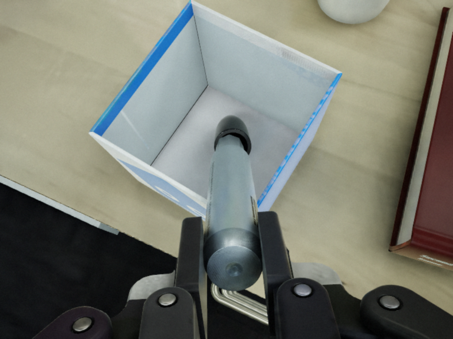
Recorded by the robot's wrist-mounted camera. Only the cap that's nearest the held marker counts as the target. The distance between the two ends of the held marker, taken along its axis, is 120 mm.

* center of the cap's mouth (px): (232,146)
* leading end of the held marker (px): (229,147)
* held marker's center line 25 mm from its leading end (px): (230,163)
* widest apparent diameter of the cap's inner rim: 30 px
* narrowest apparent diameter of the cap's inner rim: 28 px
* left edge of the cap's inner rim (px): (217,148)
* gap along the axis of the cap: 0.6 mm
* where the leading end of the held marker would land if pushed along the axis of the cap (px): (229,147)
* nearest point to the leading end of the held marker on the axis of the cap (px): (232,147)
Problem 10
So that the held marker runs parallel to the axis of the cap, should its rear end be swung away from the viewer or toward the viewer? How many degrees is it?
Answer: 0.9° toward
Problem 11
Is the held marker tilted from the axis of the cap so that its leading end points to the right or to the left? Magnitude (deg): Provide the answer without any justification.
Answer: 0.7° right
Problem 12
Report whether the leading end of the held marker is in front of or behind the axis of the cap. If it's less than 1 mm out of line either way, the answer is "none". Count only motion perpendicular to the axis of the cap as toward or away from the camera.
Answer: none
